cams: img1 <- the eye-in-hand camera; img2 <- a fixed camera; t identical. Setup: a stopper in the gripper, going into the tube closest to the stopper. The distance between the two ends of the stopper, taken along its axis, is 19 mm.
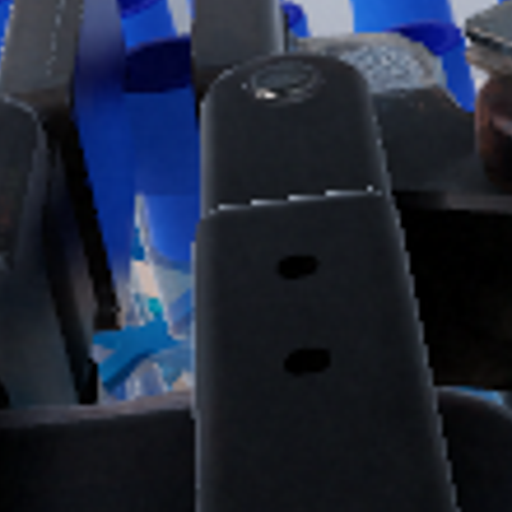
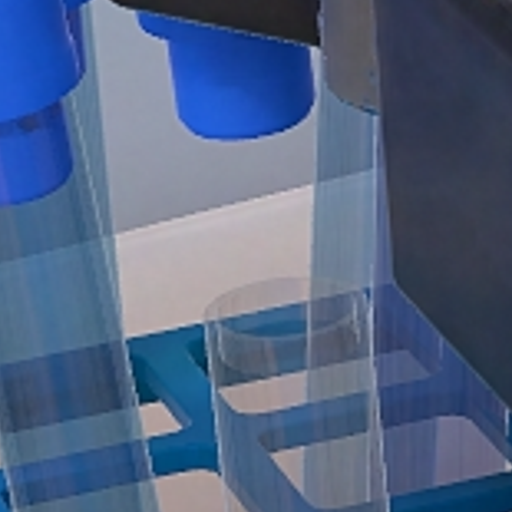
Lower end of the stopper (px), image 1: (203, 239)
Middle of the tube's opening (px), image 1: (186, 377)
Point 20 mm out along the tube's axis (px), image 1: (152, 200)
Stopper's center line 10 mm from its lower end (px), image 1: (185, 147)
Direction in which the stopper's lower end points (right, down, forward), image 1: [0.15, 0.92, 0.37]
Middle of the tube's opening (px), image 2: (285, 309)
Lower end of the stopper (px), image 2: (248, 117)
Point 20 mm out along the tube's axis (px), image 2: (258, 46)
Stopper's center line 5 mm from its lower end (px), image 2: (239, 52)
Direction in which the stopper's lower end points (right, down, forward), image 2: [0.11, 0.93, 0.34]
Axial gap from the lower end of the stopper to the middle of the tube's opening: 12.6 mm
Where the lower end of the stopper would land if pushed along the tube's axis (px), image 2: (265, 280)
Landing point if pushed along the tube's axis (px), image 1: (222, 347)
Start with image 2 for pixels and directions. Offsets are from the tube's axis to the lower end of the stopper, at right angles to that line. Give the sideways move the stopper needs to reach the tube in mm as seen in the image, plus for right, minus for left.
+1.2 mm
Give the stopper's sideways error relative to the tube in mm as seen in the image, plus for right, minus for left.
-1.2 mm
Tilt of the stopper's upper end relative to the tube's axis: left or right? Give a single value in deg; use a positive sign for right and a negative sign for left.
-2
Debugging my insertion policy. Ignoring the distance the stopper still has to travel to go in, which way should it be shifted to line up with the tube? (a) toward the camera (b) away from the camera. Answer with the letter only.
a
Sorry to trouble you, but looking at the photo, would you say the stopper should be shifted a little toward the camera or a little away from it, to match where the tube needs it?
toward
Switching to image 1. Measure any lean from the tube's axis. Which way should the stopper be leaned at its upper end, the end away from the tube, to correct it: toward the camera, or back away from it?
Toward the camera
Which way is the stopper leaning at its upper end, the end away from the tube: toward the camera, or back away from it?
Back away from it
